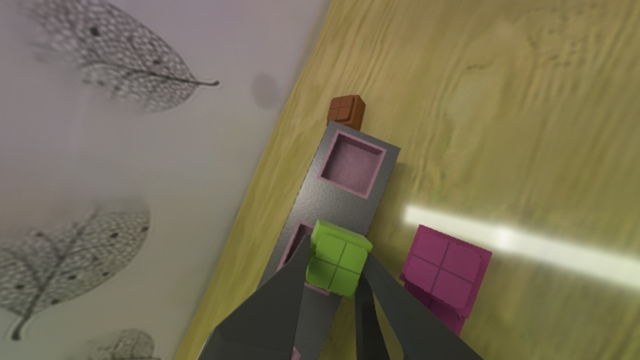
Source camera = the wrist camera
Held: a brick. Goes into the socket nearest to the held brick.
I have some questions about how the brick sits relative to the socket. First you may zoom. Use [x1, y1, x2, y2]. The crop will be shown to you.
[230, 180, 380, 330]
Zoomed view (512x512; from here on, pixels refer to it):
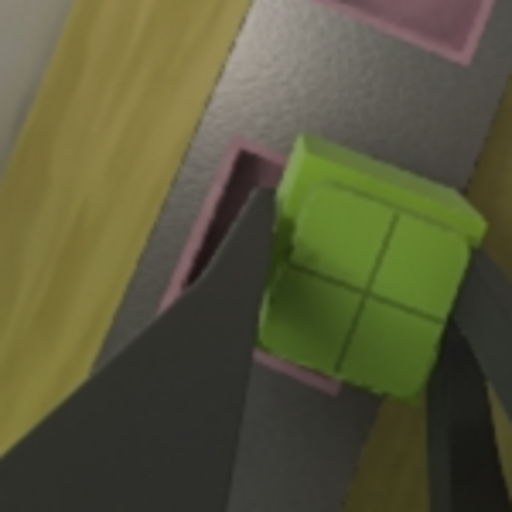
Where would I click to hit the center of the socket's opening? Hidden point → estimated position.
[284, 262]
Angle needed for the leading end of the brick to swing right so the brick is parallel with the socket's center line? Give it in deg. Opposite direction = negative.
3
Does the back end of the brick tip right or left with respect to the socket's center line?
Right
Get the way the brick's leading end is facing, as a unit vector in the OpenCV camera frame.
[-0.05, 0.01, 1.00]
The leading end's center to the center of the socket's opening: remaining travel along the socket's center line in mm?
Hard to tell from nearly end-on: about 5 to 21 mm. A side view would settle it.
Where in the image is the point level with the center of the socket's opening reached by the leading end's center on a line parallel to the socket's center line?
[345, 226]
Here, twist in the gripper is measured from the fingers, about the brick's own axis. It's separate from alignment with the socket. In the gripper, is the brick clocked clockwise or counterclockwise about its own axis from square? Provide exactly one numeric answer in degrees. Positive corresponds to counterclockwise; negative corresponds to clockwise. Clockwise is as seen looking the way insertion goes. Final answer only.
-9
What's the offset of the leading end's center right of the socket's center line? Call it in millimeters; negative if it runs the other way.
12
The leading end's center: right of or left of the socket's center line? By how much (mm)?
Right, 12 mm
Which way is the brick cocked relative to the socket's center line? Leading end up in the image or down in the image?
Up
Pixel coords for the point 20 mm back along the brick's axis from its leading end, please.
[362, 282]
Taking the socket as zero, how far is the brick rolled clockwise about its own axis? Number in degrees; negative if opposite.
-2
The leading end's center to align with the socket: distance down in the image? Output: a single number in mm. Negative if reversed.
7
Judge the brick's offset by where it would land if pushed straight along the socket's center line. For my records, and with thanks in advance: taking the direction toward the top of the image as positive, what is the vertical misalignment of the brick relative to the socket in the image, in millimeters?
+7 mm
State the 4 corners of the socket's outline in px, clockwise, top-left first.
[239, 147], [397, 215], [330, 381], [170, 309]
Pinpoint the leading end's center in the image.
[348, 240]
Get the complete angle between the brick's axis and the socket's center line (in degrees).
7°
